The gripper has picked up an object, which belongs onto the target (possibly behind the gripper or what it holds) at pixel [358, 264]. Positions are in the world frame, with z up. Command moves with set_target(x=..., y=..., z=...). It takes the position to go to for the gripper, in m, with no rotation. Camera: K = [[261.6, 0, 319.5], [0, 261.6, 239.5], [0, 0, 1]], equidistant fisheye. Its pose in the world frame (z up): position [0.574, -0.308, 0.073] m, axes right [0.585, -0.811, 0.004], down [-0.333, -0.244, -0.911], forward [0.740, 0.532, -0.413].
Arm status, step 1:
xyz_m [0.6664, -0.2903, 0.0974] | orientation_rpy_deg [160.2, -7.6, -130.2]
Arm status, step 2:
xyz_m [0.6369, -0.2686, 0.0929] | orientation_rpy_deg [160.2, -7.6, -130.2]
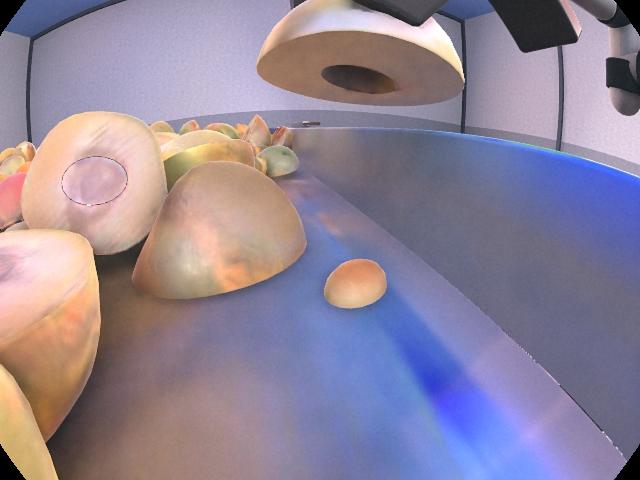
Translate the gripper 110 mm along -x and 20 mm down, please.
set_target(x=0.5269, y=-0.2686, z=0.0729)

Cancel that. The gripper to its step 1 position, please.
set_target(x=0.6664, y=-0.2903, z=0.0974)

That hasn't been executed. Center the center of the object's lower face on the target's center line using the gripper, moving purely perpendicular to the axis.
set_target(x=0.6333, y=-0.2726, z=0.0929)

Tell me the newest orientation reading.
[160.2, -7.6, -130.2]
